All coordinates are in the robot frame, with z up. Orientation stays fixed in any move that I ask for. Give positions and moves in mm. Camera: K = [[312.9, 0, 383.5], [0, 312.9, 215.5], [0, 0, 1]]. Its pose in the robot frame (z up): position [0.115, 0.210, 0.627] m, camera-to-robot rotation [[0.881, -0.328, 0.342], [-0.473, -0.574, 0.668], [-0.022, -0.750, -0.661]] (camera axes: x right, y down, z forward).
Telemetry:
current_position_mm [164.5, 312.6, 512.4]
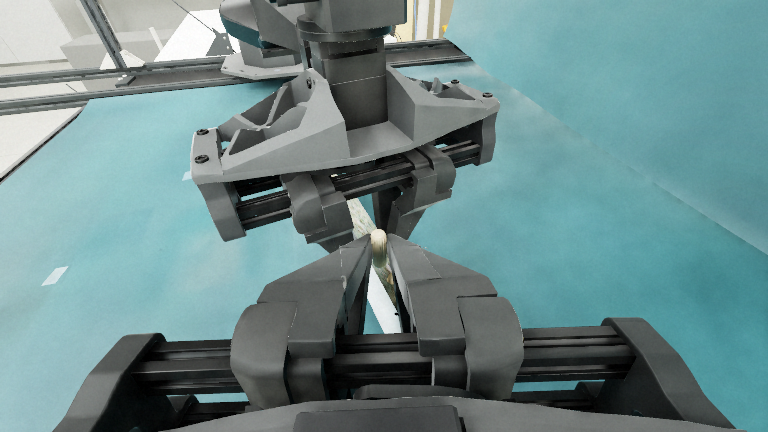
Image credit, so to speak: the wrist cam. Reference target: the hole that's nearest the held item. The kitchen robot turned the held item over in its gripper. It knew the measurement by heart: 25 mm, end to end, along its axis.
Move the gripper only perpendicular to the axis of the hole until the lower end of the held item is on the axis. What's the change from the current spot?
[5.7, -5.7, 0.0]
